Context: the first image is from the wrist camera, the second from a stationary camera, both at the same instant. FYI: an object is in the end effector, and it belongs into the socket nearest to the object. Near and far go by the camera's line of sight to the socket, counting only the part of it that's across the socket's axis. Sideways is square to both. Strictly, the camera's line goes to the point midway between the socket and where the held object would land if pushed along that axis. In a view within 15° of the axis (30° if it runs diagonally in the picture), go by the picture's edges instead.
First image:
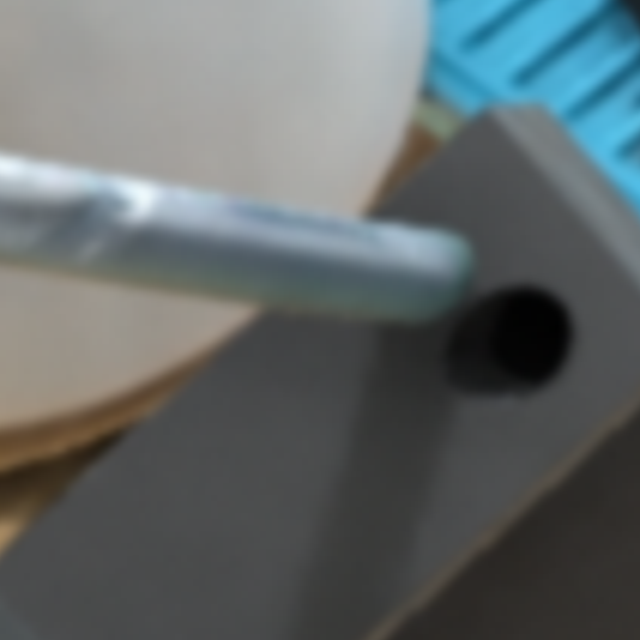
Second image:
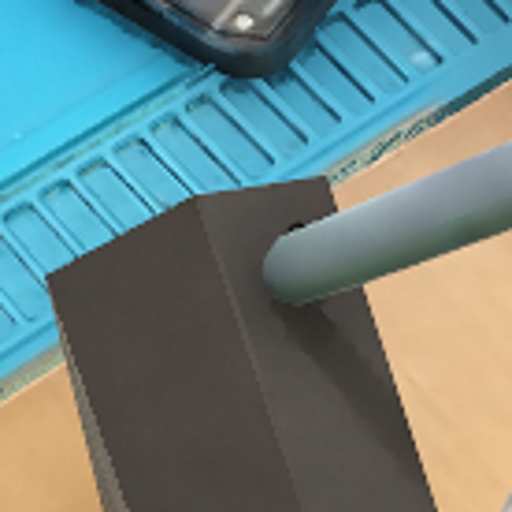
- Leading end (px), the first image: (440, 280)
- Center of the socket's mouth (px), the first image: (507, 345)
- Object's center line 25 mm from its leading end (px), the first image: (287, 253)
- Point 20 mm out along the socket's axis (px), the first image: (447, 369)
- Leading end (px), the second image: (276, 276)
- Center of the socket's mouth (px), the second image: (308, 265)
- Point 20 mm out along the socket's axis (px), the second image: (468, 191)
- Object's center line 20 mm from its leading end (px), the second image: (413, 219)
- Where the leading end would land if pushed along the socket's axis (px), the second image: (273, 278)
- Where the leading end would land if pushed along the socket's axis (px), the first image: (441, 279)
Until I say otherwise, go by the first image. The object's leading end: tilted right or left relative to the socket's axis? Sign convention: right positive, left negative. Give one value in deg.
9
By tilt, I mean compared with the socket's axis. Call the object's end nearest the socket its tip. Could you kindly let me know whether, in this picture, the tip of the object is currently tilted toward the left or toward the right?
The tip is tilted toward the right.
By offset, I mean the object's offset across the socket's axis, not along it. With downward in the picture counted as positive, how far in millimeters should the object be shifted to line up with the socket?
+3.6 mm
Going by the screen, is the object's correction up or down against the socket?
The correction is down on the screen.
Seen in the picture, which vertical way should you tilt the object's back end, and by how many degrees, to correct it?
Down, 6°
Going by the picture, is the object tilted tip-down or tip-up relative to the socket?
tip-down
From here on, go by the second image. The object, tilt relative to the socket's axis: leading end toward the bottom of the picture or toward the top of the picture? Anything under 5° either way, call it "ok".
ok
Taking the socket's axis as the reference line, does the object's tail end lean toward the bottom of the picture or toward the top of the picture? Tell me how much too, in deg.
1° down
